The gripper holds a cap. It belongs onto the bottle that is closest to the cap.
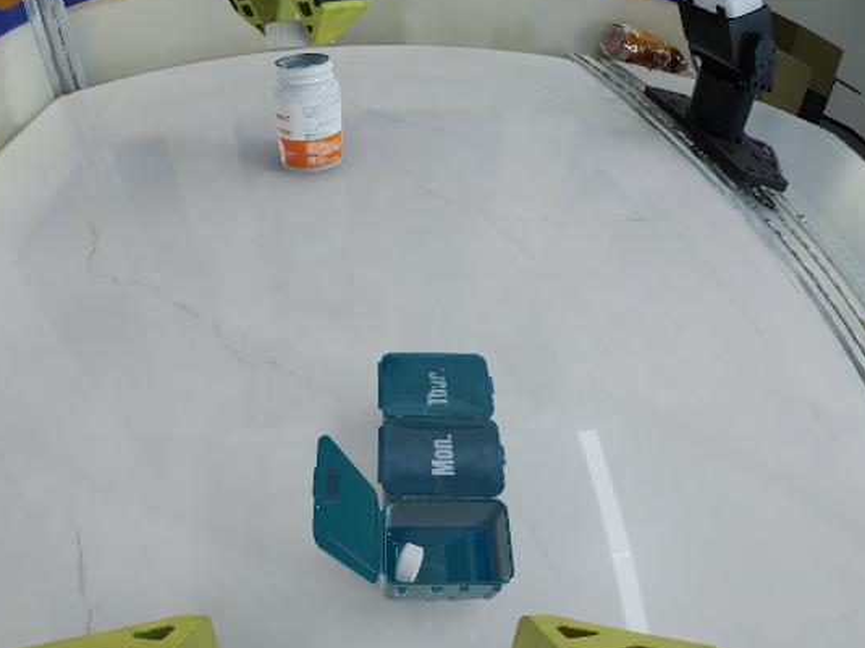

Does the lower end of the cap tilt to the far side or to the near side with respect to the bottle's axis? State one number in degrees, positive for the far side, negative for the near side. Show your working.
If it were straight, the cap would be seen about 77° from end-on
It's seen about 83° from end-on
Its top leans 83 - 77 = 6° to the far side, so its lower end points to the near side
Answer: -6

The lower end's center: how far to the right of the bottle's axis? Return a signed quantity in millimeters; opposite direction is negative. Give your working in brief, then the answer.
Lower end at [301, 42], bottle at [302, 59]
Gap along the axis ≈ 11.7 mm
Pushed straight on, it lands at [302, 59]
Its miss has a component of 0.2 px left
Scale that way ≈ 1.59 px/mm
Offset = 0.2 / 1.59 = 0.1 mm
Answer: -0.1
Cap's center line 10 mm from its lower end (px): [299, 28]
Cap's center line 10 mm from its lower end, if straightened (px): [299, 28]
